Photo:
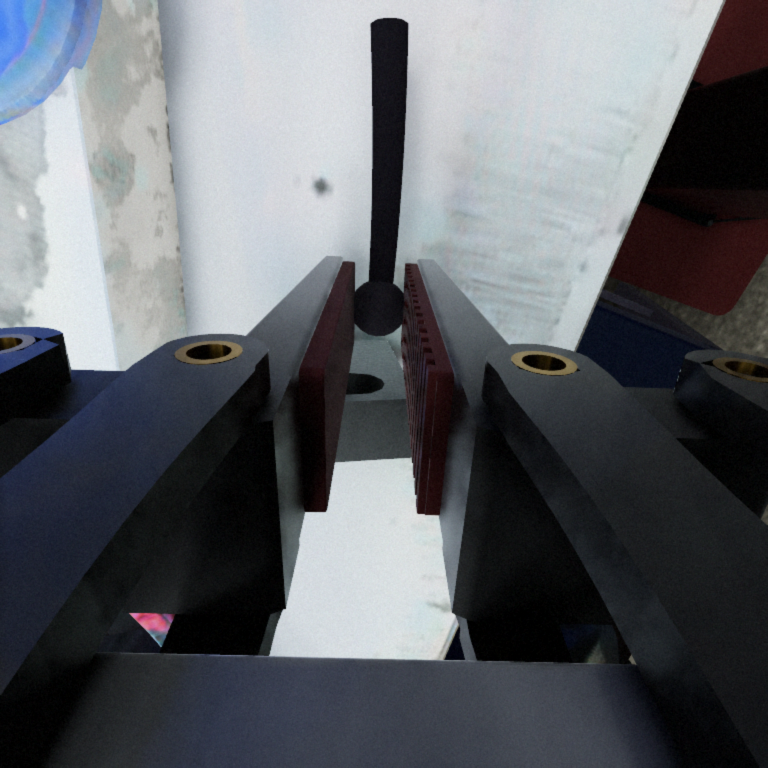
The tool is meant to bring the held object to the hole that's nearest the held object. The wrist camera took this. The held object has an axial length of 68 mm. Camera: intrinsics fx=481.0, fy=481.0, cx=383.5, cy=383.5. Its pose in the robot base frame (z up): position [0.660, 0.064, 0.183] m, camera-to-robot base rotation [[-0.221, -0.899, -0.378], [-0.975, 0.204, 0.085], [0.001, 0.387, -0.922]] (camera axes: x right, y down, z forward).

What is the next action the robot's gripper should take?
Tilt the held object's rear end 2° toward the camera, pivoting on its leading end. Shift the held object 7.5 mm left and 2.0 mm away from the camera. Then guide it straight in.
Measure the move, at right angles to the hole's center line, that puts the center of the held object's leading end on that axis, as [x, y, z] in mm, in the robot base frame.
[1.9, 7.4, -1.7]
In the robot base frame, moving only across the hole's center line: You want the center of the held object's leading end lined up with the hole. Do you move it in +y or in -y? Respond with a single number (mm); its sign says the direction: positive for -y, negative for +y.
-7.4
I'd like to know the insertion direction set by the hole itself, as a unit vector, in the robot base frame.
[-0.97, 0.25, 0.00]
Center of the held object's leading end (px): (378, 336)
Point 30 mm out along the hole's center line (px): (348, 272)
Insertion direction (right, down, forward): [-0.03, 0.92, 0.39]
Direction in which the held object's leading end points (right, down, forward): [-0.03, 0.93, 0.35]
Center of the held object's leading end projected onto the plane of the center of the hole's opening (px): (376, 386)
